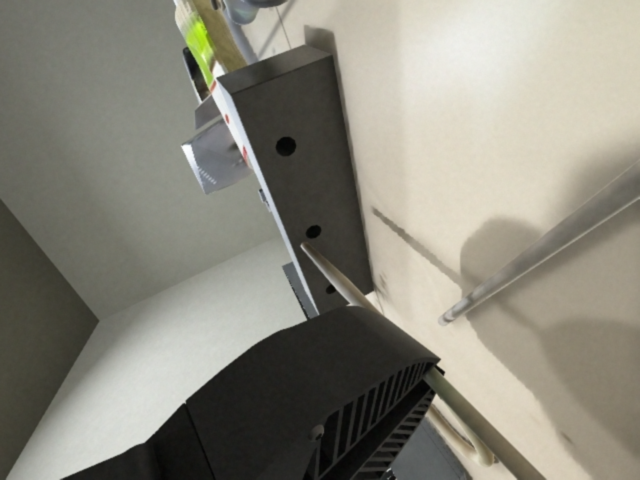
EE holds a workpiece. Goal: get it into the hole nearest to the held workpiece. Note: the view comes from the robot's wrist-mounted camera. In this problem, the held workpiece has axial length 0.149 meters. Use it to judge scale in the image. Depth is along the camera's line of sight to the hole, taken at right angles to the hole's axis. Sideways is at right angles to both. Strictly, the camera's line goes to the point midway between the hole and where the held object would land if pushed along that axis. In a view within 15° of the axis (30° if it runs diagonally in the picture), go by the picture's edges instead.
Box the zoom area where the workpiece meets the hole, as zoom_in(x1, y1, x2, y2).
zoom_in(250, 210, 350, 310)
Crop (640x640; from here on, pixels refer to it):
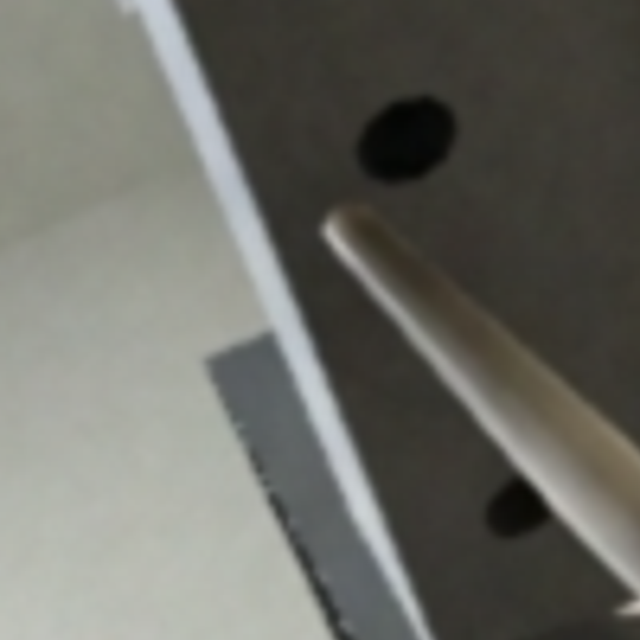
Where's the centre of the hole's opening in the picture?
(407, 140)
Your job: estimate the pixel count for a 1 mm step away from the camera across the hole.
8.7
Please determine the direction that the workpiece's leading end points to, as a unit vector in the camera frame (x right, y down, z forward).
[-0.47, -0.44, 0.77]
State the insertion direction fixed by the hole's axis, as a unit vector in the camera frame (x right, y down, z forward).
[-0.41, -0.57, 0.72]
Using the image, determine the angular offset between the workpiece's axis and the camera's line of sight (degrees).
38.7
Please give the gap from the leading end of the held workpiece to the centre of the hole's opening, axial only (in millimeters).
10
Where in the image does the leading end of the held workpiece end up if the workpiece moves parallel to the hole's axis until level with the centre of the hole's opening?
(301, 152)
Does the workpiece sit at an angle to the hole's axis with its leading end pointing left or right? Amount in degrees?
7.2 degrees left
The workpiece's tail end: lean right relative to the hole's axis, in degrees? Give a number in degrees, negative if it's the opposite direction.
7.2
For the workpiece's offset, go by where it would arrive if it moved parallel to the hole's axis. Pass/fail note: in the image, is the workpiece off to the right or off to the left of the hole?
Off to the left
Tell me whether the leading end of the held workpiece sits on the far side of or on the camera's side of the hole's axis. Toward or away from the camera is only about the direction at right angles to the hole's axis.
Camera's side
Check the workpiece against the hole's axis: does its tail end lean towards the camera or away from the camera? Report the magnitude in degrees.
5.1 degrees towards
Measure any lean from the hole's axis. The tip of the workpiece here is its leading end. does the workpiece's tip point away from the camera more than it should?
yes
